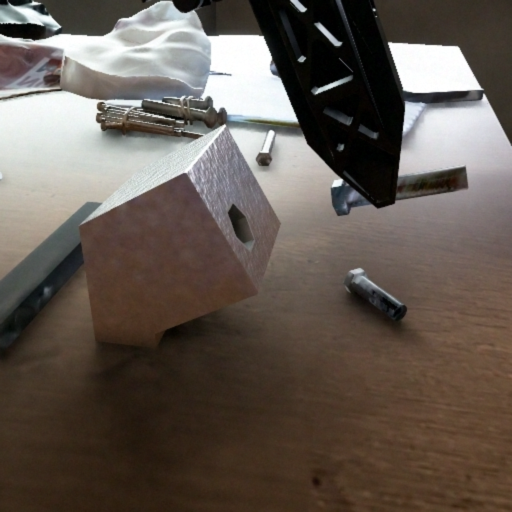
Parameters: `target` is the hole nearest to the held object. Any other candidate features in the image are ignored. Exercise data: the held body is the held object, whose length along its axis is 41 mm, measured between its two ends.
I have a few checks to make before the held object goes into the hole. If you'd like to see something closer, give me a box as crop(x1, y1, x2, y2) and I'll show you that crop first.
crop(210, 120, 510, 420)
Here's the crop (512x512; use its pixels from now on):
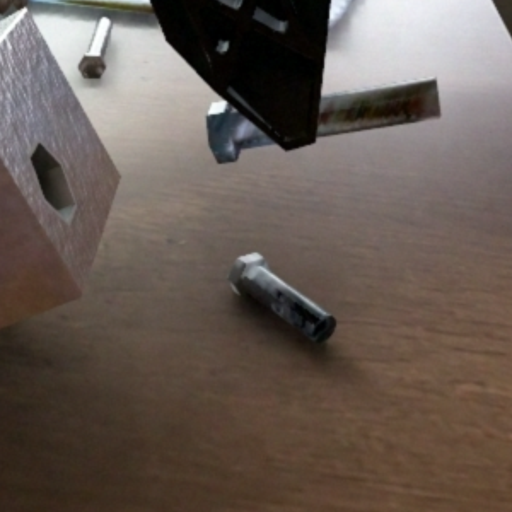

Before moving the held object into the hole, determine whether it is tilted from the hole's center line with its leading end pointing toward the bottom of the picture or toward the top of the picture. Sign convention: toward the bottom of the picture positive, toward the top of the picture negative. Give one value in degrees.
-13.9

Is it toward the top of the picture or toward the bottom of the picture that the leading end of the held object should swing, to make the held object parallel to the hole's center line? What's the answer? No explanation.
down

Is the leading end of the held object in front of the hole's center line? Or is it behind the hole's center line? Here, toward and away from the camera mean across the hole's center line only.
in front

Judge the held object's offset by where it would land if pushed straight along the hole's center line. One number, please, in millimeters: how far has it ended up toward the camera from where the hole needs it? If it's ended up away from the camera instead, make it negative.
+3.5 mm

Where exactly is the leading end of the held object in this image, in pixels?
(213, 133)

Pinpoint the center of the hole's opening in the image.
(53, 181)

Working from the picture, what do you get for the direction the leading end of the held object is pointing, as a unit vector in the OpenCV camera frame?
[-0.92, 0.12, 0.38]

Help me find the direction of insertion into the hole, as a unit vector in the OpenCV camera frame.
[-0.86, 0.36, 0.36]

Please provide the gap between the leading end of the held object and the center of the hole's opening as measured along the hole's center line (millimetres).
35.3

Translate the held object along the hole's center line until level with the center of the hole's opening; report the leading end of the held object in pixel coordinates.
(55, 202)

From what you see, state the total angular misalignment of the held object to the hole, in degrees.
14.1
